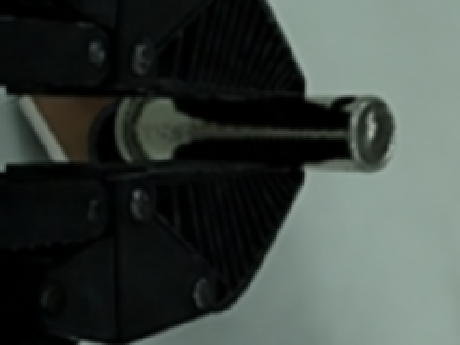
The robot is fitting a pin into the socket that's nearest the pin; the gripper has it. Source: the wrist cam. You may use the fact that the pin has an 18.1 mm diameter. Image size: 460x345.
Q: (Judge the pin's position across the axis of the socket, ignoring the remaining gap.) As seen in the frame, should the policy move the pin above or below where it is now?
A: Below
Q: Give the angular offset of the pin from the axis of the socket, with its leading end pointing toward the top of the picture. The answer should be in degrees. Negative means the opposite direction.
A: 1
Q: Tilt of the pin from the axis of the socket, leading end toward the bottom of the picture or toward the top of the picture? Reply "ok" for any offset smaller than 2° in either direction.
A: ok
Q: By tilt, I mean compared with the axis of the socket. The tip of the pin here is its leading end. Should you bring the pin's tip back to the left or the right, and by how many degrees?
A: The right, 28°
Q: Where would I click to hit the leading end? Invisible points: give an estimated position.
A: x=145, y=128
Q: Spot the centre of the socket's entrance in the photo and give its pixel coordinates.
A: x=132, y=145
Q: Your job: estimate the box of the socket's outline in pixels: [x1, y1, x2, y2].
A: [95, 106, 169, 184]
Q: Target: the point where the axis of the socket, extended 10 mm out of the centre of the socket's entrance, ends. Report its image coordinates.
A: x=140, y=145
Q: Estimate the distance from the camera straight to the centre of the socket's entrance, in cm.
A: 25.1 cm
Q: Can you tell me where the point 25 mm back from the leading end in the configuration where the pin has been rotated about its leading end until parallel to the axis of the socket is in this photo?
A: x=170, y=127
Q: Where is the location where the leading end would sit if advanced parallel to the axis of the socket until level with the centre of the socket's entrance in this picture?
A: x=117, y=129
